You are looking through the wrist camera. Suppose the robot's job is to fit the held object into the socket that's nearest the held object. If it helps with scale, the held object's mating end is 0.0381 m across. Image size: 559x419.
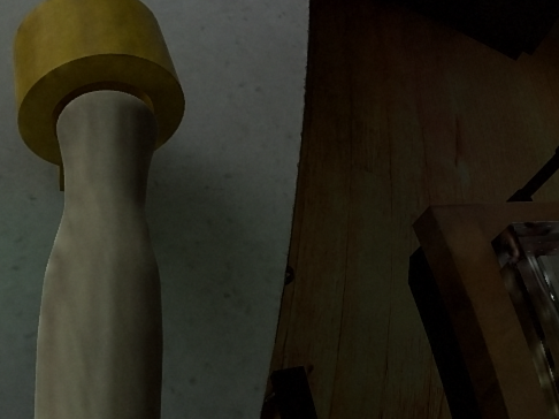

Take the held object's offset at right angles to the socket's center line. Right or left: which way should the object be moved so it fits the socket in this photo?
left
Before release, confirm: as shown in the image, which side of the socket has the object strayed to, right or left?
Right
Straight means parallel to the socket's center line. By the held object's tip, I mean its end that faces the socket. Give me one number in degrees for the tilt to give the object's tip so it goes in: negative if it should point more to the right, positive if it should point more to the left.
+11°
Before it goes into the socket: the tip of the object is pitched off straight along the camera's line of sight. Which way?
Toward the lens
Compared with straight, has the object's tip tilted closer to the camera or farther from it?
Closer to the camera.
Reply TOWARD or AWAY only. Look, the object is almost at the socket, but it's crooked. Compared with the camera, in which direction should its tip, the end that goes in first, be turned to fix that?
AWAY
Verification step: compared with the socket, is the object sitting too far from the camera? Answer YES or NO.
NO
